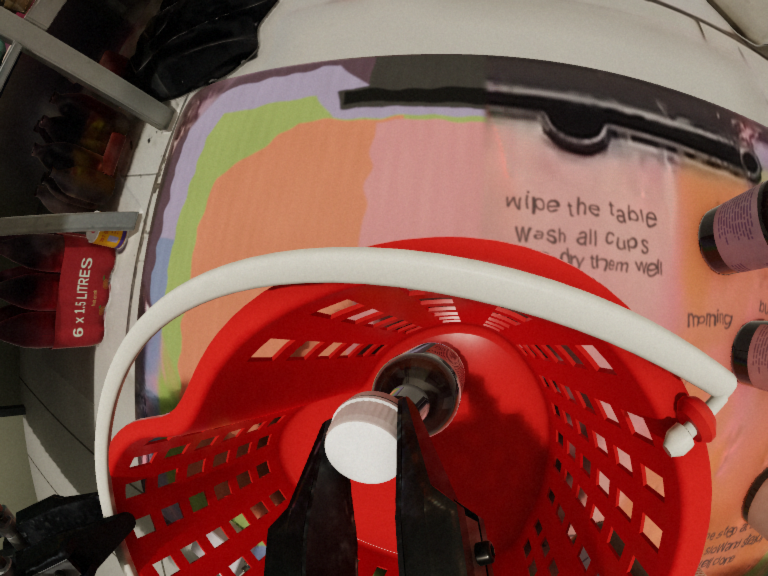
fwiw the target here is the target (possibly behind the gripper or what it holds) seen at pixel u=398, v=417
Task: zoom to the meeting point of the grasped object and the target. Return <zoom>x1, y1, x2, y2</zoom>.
<zoom>330, 350, 460, 480</zoom>
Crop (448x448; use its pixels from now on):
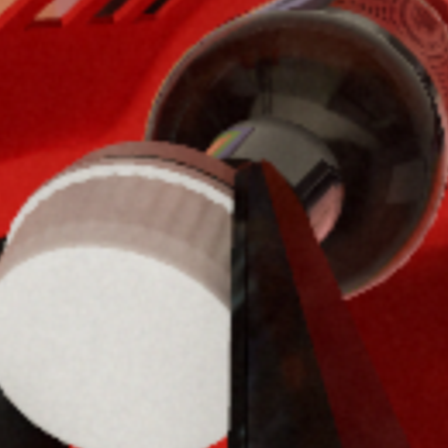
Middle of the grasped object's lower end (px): [161, 250]
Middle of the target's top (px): [235, 231]
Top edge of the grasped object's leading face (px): [152, 137]
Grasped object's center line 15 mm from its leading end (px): [114, 360]
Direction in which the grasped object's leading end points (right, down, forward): [0.20, -0.19, 0.96]

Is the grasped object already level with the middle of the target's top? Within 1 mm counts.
No
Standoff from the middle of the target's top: 13.8 mm
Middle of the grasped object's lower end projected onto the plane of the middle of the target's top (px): [204, 206]

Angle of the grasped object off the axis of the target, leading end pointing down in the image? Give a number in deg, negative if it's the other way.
-15

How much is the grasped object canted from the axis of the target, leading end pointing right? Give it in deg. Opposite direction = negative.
-3

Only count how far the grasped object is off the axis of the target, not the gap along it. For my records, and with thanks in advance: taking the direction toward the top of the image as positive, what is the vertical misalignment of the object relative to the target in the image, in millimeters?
+2.3 mm

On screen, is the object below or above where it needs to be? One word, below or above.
above
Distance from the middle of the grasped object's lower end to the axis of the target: 3.7 mm
